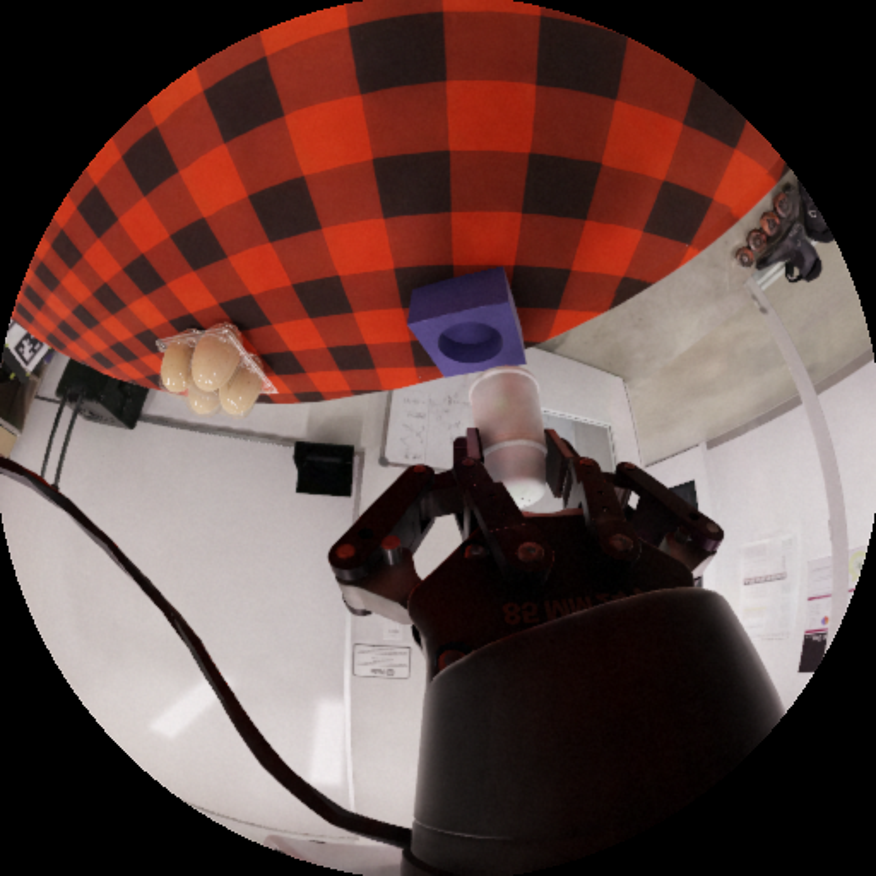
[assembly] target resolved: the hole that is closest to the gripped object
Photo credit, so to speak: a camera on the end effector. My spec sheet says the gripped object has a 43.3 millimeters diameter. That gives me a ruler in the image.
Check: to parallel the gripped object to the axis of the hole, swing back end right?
no
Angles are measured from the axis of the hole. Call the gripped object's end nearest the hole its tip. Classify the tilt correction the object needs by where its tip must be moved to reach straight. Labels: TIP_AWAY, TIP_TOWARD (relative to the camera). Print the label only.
TIP_TOWARD
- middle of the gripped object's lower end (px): (503, 390)
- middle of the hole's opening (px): (470, 344)
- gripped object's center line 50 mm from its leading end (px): (513, 462)
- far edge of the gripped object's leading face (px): (503, 411)
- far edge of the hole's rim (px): (472, 363)
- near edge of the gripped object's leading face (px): (503, 364)
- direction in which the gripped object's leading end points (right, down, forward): [0.02, -0.84, 0.55]
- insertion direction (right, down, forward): [0.04, -0.93, 0.37]
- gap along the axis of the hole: 41 mm
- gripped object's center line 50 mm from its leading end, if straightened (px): (507, 469)
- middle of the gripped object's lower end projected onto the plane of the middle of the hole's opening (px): (499, 339)
